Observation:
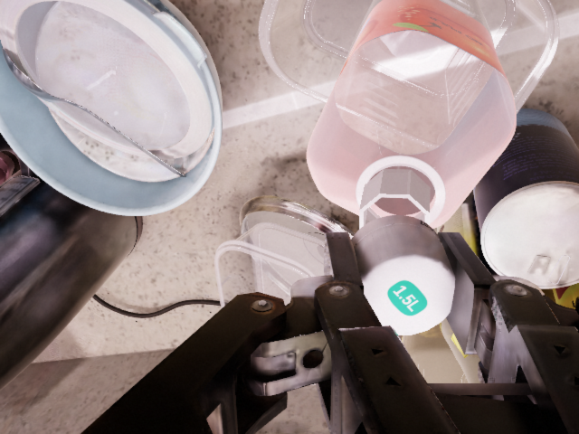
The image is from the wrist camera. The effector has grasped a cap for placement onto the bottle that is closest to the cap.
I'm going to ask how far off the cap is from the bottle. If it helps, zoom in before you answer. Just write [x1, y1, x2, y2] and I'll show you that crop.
[290, 160, 480, 350]
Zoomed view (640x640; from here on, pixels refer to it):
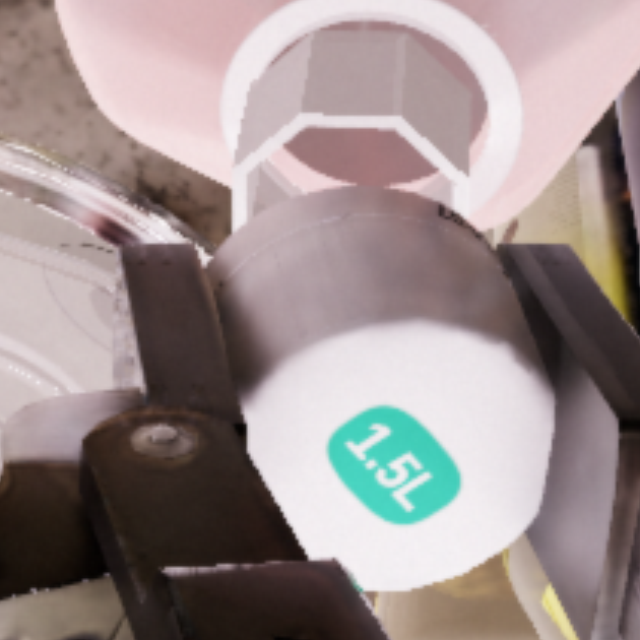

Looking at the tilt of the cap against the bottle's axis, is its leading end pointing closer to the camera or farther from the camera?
farther

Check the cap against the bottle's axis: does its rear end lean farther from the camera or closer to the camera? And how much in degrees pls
closer, 5°

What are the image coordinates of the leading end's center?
(347, 325)

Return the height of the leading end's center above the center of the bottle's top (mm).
15.5 mm

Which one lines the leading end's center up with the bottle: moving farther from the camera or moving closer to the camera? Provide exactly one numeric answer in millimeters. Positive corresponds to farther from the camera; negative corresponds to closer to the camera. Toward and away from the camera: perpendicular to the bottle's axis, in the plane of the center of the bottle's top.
-2.5

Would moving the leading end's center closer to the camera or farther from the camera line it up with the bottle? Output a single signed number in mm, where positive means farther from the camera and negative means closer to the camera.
-2.5

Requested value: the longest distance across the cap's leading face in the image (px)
329 px

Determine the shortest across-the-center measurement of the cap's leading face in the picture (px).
268 px

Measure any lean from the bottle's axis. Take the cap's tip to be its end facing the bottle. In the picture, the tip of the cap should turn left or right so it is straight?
right

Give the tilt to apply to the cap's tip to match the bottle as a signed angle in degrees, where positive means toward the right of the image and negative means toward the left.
+13°

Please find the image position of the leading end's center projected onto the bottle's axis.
(338, 303)

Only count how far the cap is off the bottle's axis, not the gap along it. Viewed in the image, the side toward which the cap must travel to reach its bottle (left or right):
Left

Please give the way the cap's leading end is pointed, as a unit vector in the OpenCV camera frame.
[0.00, -0.47, 0.88]

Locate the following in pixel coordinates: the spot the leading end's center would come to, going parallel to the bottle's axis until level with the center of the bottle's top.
(356, 235)
